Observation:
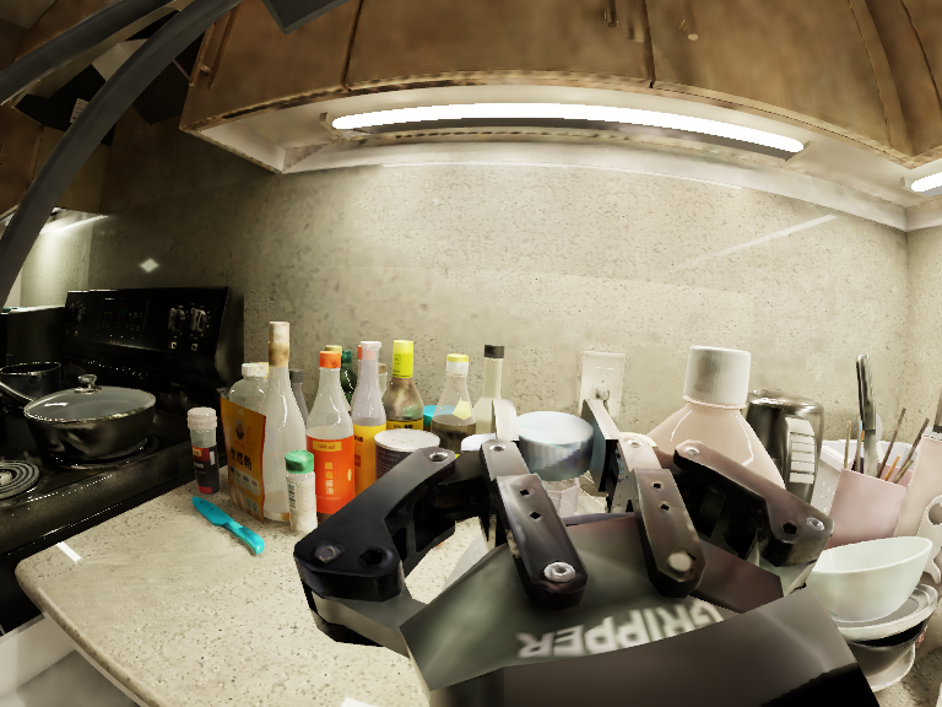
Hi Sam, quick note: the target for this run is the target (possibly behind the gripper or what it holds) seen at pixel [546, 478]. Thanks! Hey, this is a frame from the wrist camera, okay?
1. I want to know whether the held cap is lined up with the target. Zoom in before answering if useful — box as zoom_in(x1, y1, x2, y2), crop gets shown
zoom_in(500, 400, 630, 530)
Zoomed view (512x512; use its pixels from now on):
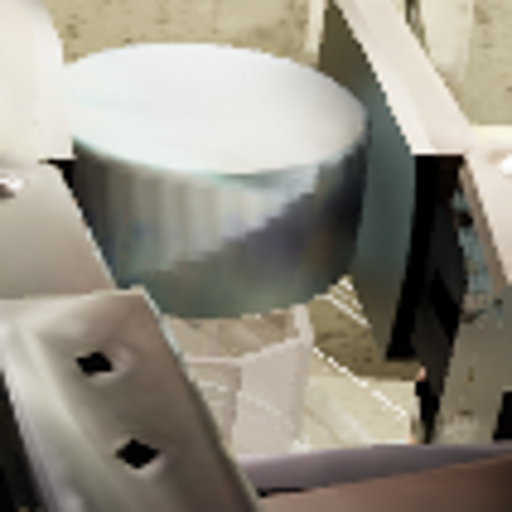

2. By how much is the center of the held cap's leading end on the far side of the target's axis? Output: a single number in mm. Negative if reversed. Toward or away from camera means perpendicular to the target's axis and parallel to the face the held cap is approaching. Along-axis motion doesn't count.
2.3

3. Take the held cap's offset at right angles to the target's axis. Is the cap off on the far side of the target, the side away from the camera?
Yes

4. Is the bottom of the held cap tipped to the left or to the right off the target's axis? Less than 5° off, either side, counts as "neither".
neither

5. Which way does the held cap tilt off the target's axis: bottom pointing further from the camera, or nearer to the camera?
further

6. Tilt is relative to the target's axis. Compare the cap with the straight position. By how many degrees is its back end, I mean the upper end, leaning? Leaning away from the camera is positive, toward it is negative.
-9°

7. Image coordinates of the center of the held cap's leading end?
x=190, y=236

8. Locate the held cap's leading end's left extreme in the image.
x=26, y=219

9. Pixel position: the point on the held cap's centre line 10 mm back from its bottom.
x=200, y=144

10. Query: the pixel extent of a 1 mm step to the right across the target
10.2

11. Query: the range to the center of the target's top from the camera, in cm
16.3 cm

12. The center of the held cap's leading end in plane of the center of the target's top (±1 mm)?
no

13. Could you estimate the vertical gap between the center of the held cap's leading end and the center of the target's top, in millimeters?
6.8

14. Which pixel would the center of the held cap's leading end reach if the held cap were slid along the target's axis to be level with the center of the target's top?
x=182, y=300

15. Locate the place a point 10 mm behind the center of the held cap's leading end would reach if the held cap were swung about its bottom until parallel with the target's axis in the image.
x=201, y=138

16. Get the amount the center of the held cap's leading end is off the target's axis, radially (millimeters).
2.3
